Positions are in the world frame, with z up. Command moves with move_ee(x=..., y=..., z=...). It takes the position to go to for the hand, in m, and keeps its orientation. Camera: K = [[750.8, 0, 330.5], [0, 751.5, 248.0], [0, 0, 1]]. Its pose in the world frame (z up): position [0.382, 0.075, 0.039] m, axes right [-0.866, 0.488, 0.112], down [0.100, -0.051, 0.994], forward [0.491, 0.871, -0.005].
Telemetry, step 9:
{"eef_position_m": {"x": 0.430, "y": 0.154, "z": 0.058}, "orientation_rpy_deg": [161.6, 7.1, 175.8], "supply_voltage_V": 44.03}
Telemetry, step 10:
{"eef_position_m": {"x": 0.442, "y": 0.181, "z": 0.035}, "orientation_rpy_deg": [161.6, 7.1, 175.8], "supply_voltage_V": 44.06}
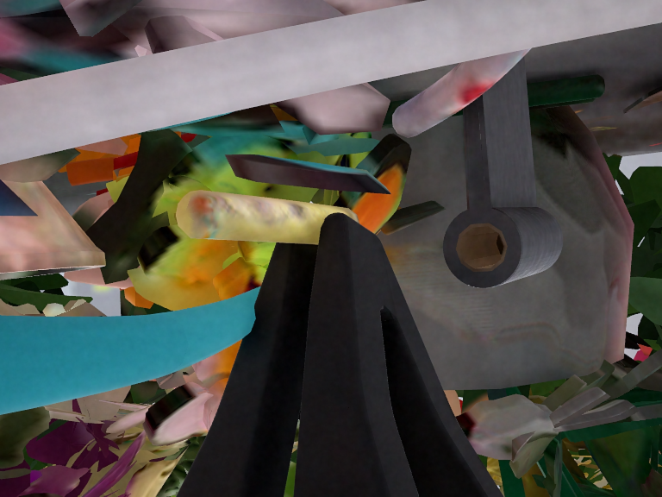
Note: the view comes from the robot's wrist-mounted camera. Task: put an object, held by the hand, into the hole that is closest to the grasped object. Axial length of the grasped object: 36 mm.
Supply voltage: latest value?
44.06 V
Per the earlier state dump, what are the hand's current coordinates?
{"x": 0.442, "y": 0.181, "z": 0.035}
